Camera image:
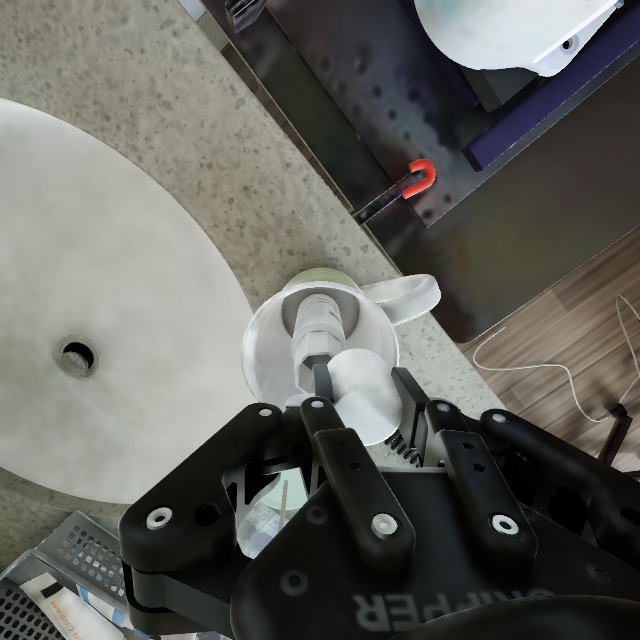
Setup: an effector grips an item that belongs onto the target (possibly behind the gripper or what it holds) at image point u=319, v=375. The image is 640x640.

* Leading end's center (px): [355, 376]
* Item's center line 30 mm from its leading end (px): [364, 410]
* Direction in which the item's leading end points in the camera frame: [-0.04, -0.34, 0.94]
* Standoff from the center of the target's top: 4.4 mm
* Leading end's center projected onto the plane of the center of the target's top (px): [354, 373]
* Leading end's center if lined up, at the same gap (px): [319, 379]
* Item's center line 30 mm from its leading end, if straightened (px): [363, 408]
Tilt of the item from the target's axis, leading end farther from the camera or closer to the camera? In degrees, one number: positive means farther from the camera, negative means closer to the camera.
-2.9
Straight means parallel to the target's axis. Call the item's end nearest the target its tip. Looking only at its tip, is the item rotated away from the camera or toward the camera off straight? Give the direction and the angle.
Toward the camera, 2.9°
